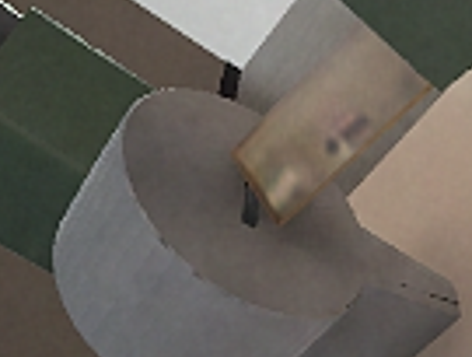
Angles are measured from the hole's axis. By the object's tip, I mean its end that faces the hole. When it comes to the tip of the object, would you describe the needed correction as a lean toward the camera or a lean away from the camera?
Away

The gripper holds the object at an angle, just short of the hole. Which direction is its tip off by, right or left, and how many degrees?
Left, 5 degrees

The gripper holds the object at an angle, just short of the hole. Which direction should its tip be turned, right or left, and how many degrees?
Right, 5 degrees

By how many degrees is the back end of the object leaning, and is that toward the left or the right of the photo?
5°, toward the right.

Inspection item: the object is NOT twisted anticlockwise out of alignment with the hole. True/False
False

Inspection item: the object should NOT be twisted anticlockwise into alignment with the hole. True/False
True
